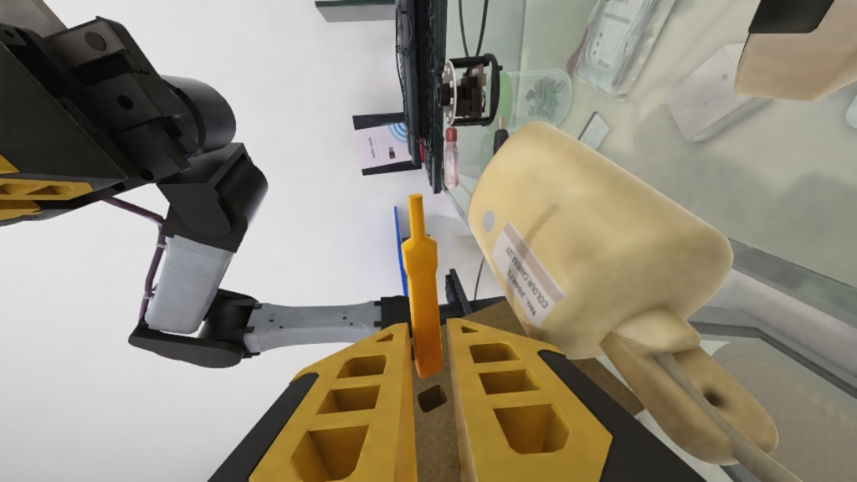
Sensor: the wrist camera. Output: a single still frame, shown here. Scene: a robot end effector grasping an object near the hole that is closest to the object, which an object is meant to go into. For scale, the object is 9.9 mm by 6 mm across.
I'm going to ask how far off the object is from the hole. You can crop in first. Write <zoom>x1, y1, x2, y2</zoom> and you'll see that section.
<zoom>320, 272, 530, 482</zoom>
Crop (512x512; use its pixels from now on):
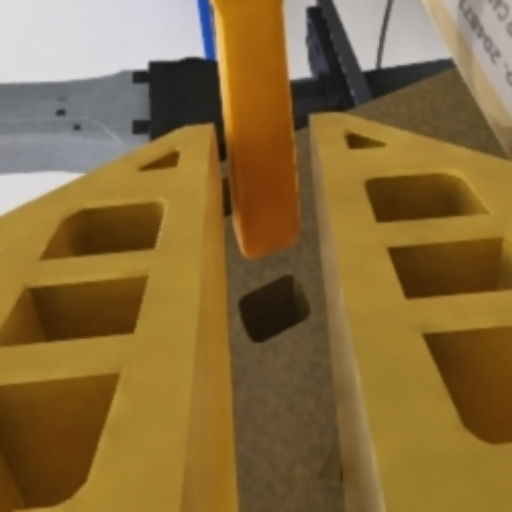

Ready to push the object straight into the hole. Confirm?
No. Swing the object's back end 3.1° to the near side, pivoting on its leading end. Roll it 6.6° counterclockwise, as seen from its back end. Move the object 6.4 mm to the far side. Then push it straight in.

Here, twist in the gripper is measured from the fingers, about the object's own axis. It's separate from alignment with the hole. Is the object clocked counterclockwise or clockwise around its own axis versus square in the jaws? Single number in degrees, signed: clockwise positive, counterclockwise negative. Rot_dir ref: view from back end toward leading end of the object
-13.9

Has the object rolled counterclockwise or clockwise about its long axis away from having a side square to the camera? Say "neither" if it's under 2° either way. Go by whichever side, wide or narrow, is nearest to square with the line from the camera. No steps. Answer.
counterclockwise

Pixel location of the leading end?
(268, 238)

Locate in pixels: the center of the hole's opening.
(274, 307)

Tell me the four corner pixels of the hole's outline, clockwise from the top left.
(233, 300), (294, 271), (315, 315), (252, 347)

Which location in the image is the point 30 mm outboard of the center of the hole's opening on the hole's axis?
(266, 216)

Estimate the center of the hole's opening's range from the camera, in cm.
14.3 cm

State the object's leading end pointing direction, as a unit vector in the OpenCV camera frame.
[0.06, 0.86, 0.50]

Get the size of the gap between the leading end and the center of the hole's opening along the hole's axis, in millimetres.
34.5 mm

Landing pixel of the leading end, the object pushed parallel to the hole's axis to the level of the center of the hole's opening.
(277, 343)

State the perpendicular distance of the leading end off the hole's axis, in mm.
6.4 mm
